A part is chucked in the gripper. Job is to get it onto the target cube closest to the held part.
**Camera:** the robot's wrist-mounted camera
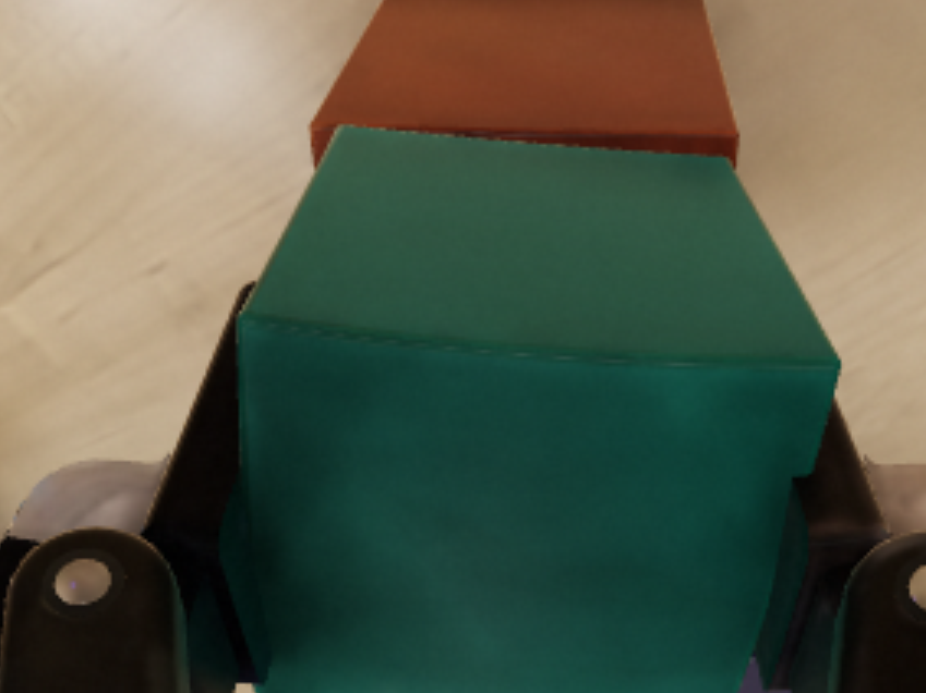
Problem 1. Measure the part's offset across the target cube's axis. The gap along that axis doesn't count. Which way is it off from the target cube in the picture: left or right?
Left

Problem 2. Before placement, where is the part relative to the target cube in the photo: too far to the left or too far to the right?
It's too far to the left.

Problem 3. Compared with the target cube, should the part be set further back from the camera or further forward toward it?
Further back

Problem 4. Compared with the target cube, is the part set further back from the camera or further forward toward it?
Further forward

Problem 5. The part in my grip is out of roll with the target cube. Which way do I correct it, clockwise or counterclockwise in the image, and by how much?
Counterclockwise, by 6°.

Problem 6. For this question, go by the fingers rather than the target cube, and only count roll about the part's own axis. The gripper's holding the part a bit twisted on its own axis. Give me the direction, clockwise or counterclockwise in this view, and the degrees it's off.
Clockwise, 6°

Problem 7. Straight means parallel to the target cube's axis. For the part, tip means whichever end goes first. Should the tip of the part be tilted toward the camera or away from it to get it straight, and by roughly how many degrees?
Toward the camera, 9°

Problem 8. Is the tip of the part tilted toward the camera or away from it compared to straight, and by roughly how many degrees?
Away from the camera, 9°

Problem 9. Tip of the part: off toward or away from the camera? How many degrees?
Away, 9°

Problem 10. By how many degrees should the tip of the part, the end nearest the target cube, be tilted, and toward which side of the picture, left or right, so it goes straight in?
3° to the right

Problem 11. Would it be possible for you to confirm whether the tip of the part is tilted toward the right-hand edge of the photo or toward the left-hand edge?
It is tilted toward the left-hand edge.

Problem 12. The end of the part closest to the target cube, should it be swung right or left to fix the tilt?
It should be swung right.
